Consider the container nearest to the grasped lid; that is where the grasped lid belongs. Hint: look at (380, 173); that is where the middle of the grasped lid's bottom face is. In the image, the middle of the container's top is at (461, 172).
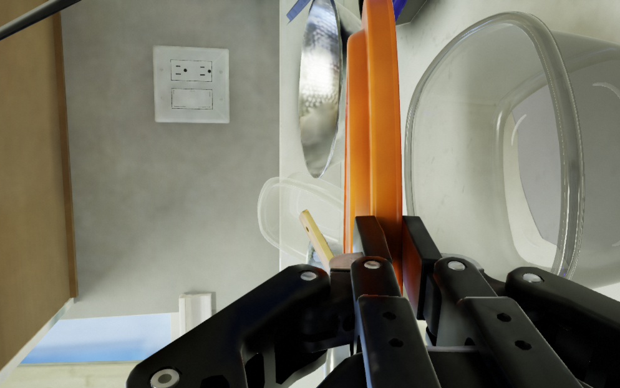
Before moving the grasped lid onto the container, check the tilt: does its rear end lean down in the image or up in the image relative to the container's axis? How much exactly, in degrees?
up, 1°

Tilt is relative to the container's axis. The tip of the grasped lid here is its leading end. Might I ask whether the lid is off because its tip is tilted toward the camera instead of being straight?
Yes

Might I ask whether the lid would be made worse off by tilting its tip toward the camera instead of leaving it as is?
Yes

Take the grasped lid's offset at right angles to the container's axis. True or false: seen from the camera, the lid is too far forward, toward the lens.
True

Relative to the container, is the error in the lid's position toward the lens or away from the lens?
Toward the lens
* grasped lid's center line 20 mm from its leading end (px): (344, 173)
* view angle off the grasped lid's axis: 84°
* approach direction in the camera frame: [0.98, -0.02, 0.19]
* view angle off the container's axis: 59°
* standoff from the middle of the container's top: 60 mm
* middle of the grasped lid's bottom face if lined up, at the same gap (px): (370, 173)
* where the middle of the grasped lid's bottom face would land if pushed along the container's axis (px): (476, 172)
